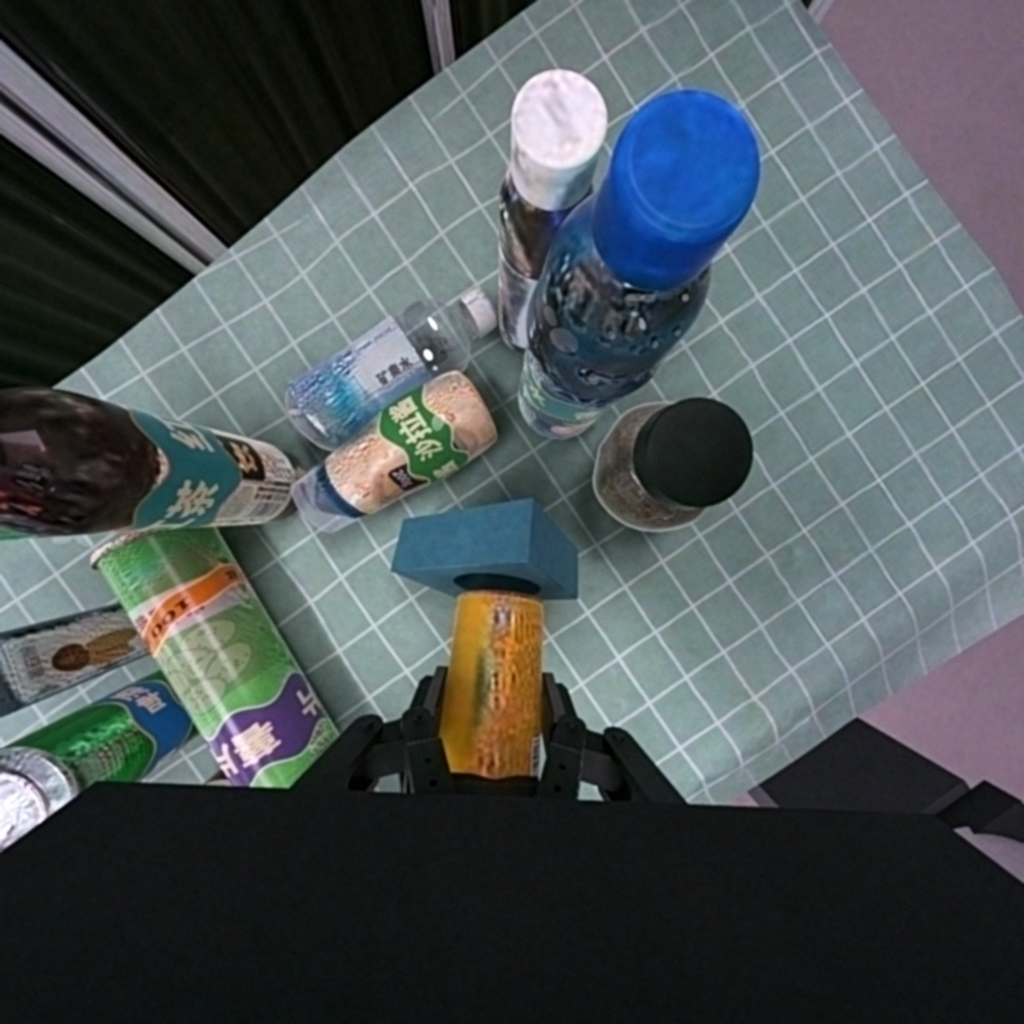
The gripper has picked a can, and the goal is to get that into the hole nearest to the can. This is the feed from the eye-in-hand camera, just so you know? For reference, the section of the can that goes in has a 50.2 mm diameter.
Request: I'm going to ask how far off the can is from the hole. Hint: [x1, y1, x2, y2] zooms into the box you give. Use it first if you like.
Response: [370, 510, 650, 790]
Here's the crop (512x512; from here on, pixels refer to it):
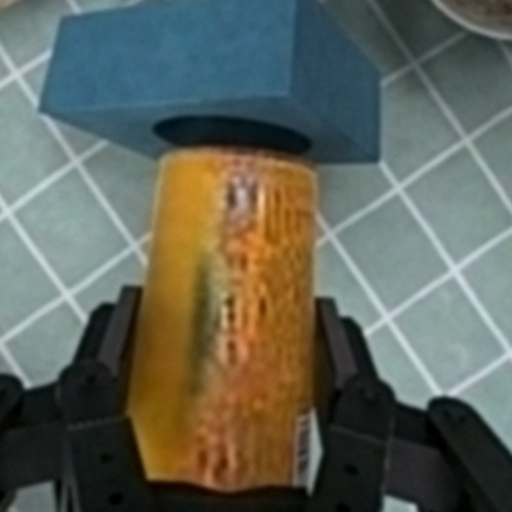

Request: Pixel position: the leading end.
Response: [239, 164]

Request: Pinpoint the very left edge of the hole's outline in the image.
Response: [152, 130]

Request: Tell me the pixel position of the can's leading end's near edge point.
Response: [242, 147]

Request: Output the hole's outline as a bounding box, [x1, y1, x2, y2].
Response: [152, 115, 312, 158]

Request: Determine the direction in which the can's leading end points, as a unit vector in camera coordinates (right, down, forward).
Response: [0.07, -0.90, 0.43]

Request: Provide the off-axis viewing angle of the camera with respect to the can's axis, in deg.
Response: 79°

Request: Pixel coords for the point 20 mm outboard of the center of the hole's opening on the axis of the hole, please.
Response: [225, 202]

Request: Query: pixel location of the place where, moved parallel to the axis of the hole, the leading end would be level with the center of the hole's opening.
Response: [242, 139]

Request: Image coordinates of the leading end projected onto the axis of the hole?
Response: [229, 163]

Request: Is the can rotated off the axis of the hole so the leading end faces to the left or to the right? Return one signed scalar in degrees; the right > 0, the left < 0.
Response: -1

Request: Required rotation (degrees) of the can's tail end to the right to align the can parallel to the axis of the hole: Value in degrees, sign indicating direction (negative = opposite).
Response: -1

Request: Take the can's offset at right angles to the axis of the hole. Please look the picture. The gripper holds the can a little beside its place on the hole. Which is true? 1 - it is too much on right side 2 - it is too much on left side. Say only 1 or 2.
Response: 1

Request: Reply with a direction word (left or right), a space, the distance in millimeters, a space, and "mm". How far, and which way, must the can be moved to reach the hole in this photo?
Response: left 3.1 mm

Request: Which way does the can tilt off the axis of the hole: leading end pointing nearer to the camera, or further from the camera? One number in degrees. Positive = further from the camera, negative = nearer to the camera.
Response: -1

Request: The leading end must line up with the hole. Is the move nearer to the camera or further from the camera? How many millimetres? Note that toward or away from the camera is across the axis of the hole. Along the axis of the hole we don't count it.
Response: Unclear from this view: somewhere between 6.0 mm nearer and 4.0 mm further. I'd look again from closer, or from another side.
